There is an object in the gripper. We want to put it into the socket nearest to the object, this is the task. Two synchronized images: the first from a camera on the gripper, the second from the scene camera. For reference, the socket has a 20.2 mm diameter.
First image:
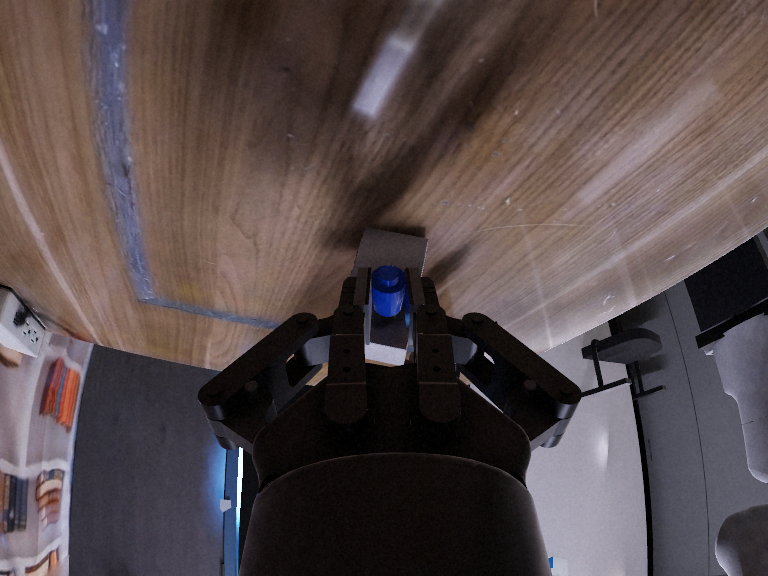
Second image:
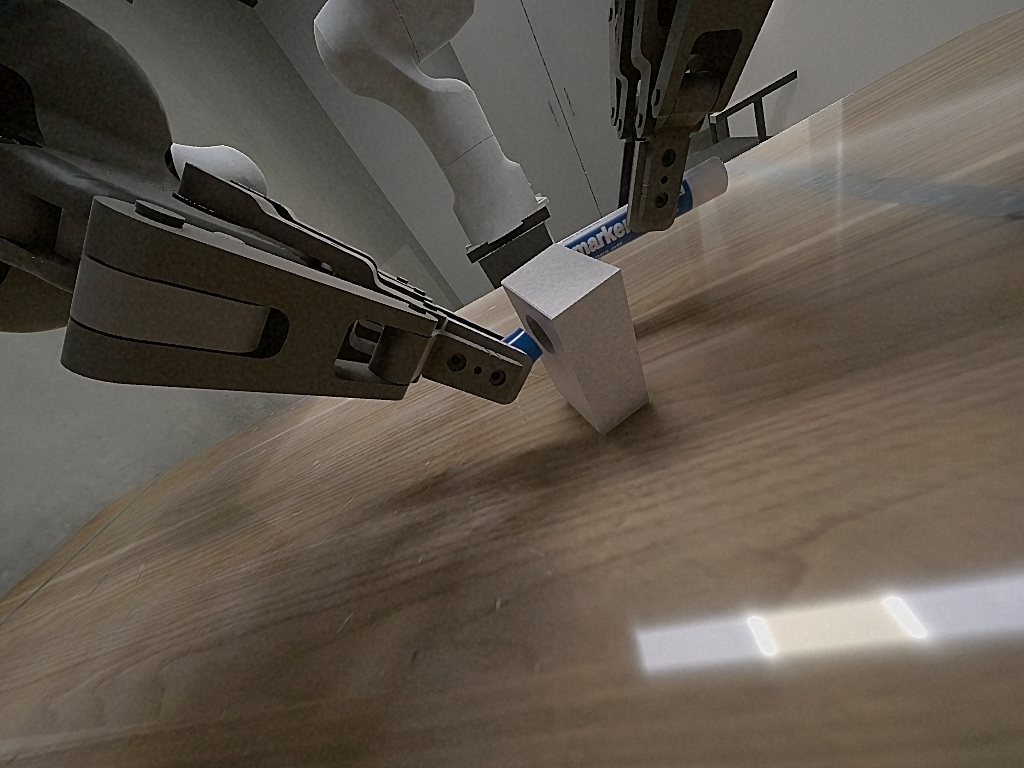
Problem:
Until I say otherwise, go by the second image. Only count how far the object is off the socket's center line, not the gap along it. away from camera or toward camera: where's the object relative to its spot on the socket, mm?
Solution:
away from camera, 5.4 mm
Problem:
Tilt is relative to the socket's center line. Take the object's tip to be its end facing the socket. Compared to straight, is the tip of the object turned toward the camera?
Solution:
Yes
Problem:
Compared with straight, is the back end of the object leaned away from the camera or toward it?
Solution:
Away from the camera
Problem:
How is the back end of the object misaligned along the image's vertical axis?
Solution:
Tilted down
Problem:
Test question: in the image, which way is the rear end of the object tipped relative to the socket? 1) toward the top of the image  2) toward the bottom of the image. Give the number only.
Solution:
2
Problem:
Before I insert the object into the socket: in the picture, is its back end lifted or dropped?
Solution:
Dropped
